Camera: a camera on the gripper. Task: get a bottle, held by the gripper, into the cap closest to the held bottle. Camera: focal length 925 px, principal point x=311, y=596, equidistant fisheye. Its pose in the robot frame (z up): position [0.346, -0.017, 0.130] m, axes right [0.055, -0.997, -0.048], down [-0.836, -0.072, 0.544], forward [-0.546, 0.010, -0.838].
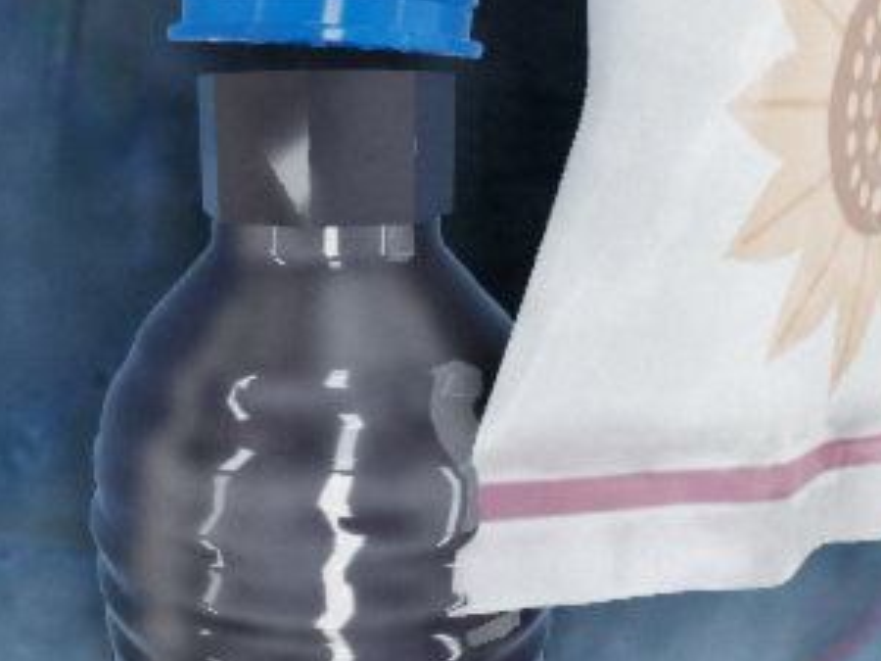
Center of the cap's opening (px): x=324, y=43
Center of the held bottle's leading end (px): x=324, y=70
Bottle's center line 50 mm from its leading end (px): x=328, y=507
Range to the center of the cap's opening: 10.2 cm
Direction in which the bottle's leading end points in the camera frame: [-0.01, -0.85, -0.53]
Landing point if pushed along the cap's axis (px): x=326, y=43
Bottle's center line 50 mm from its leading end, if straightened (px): x=299, y=502
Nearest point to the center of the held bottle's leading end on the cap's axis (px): x=323, y=70
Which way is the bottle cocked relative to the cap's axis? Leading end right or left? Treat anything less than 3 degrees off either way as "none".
Left
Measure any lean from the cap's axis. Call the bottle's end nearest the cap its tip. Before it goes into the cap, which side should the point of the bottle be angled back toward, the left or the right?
It should be angled back toward the right.
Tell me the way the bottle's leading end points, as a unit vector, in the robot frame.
[1.00, 0.07, -0.02]
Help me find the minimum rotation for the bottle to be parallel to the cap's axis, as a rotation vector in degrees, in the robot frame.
[0, -1, -4]
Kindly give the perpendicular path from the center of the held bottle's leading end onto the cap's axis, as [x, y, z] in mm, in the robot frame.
[0.0, 0.3, -3.6]
